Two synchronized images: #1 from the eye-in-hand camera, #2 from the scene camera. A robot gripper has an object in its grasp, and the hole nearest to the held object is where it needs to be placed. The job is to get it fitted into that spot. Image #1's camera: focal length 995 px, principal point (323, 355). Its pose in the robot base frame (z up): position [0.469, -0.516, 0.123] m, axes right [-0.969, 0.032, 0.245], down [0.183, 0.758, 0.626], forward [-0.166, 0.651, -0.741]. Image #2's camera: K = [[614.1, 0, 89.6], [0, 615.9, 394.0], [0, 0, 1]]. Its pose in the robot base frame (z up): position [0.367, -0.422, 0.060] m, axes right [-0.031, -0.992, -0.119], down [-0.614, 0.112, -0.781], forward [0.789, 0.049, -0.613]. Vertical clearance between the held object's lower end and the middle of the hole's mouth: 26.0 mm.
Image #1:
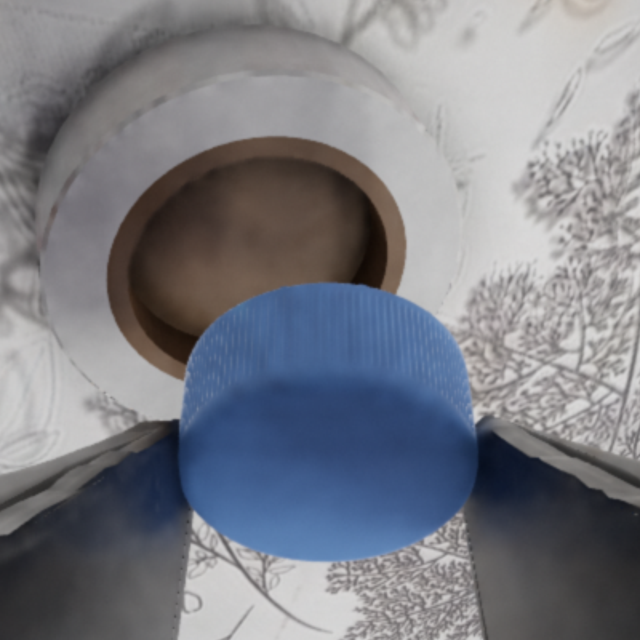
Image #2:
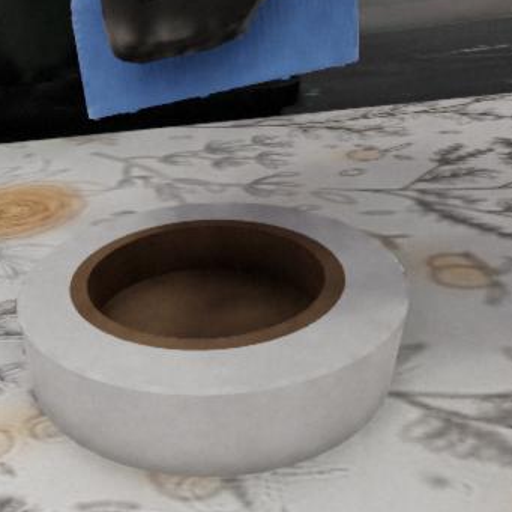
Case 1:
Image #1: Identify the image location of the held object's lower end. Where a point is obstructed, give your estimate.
(326, 386)

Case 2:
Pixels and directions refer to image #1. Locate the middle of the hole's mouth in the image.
(261, 274)

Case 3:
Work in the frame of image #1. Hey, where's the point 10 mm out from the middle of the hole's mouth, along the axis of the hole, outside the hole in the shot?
(276, 319)

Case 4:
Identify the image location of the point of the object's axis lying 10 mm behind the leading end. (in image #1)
(327, 453)

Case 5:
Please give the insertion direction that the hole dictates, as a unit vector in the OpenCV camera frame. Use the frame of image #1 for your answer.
[-0.25, -0.63, 0.74]

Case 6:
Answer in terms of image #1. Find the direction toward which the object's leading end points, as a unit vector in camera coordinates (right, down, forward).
[-0.01, -0.71, 0.71]

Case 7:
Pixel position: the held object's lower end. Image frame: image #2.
(217, 93)

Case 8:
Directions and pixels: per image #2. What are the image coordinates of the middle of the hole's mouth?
(201, 274)

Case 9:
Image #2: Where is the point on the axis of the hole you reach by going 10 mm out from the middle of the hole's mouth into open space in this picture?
(201, 211)

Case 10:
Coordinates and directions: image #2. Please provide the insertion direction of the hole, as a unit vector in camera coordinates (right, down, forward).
[0.12, 0.78, 0.61]

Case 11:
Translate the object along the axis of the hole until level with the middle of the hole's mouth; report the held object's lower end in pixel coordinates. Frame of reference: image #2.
(215, 280)

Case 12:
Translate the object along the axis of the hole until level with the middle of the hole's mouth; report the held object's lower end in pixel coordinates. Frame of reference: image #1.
(278, 261)

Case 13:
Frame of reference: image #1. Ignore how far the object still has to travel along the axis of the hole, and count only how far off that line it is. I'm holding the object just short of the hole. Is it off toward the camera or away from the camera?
It's off toward the camera.

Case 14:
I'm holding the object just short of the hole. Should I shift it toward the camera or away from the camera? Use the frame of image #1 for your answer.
I should shift it away from the camera.

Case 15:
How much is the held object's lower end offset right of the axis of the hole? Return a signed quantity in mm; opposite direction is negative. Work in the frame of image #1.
2.8

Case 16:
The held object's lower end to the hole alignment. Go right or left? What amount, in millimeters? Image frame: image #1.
2.8 mm left

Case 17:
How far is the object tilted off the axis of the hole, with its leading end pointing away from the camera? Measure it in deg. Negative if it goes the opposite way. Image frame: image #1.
-1.2

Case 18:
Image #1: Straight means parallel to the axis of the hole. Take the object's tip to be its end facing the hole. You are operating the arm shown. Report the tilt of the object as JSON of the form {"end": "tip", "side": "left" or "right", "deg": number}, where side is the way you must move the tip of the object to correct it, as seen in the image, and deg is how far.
{"end": "tip", "side": "left", "deg": 14.4}

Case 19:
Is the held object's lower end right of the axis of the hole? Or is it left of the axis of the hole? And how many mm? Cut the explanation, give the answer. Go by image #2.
2.1 mm right

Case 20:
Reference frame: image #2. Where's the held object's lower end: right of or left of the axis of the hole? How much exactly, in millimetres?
2.1 mm right
